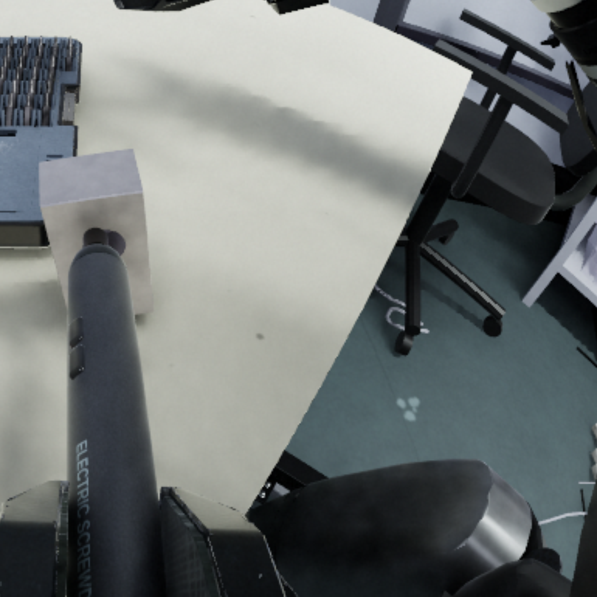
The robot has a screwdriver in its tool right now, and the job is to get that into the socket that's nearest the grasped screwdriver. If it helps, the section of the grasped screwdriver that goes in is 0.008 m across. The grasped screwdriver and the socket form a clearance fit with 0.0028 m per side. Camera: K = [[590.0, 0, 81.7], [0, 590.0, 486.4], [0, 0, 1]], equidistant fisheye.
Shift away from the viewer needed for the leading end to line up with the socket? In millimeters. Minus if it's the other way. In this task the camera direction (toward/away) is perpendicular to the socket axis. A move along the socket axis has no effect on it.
5.5
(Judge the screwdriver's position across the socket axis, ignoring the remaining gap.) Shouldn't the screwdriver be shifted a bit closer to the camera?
No
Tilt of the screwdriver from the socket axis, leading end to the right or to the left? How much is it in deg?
Right, 1°
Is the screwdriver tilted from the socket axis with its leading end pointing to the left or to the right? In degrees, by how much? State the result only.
Right, 1°
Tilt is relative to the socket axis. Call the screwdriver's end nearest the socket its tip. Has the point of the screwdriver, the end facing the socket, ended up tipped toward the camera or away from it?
Away from it
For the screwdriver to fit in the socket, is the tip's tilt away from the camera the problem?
Yes
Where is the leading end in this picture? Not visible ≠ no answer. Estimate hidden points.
(95, 237)
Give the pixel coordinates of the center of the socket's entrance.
(104, 246)
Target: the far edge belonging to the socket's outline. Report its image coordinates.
(106, 262)
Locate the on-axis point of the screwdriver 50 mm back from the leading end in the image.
(101, 334)
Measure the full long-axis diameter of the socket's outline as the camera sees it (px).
43 px
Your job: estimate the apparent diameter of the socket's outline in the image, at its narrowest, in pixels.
32 px
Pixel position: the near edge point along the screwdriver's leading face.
(93, 226)
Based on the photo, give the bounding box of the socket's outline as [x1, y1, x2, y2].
[82, 229, 125, 262]
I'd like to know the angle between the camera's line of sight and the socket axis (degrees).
41°
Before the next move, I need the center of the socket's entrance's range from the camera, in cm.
18.7 cm
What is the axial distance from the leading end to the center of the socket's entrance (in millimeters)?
1.8 mm
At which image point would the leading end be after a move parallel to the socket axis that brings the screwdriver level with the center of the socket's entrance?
(94, 234)
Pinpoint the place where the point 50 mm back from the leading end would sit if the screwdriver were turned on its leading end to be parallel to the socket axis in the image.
(110, 366)
